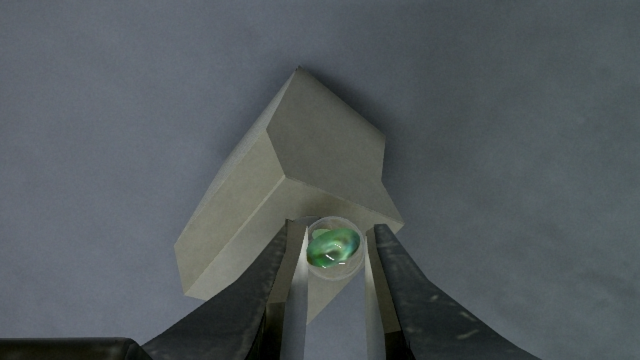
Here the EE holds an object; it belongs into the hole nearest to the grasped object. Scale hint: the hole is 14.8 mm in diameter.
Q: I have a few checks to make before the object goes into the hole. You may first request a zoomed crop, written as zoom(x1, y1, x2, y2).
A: zoom(210, 120, 420, 330)
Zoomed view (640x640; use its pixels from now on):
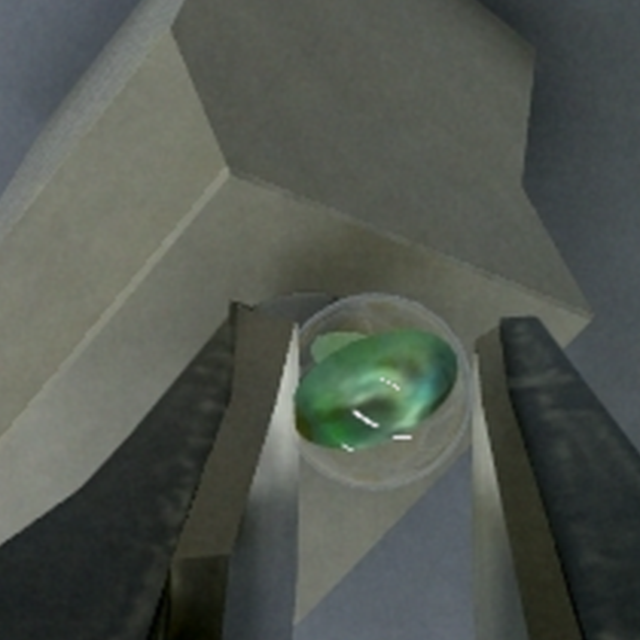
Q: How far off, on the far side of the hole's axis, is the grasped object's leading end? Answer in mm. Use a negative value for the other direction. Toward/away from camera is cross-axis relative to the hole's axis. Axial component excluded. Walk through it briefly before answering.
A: Leading end at (344, 320), hole at (283, 362)
Gap along the axis ≈ 4.6 mm
Pushed straight in, it lands at (326, 278)
Its miss has a component of 60.6 px closer to the camera
Scale that way ≈ 8.61 px/mm
Offset = 60.6 / 8.61 = 7.0 mm
Answer: -7.0
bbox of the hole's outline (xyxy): [190, 293, 372, 428]
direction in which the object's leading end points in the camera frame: [-0.32, -0.69, 0.66]
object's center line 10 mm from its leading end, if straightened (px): (387, 418)
